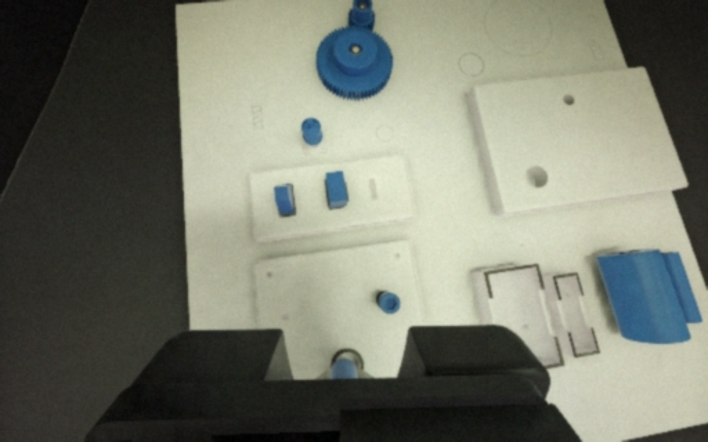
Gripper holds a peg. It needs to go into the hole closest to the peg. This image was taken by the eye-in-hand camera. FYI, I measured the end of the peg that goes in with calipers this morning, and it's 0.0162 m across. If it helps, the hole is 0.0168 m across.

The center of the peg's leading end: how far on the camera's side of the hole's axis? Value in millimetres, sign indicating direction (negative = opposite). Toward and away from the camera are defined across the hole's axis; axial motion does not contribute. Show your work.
Leading end at (343, 371), hole at (347, 366)
Gap along the axis ≈ 11.0 mm
Pushed straight in, it lands at (343, 365)
Its miss has a component of 0.6 px closer to the camera
Scale that way ≈ 1.64 px/mm
Offset = 0.6 / 1.64 = 0.4 mm
=> 0.4
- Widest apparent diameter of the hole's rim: 28 px
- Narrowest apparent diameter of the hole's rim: 26 px
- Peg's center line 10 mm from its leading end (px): (343, 378)
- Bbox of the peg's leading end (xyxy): [330, 357, 356, 386]
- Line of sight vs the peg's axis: 19°
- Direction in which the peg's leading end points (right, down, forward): [-0.04, 0.18, 0.98]
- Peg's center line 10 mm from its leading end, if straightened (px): (343, 378)
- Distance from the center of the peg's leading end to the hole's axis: 2.6 mm
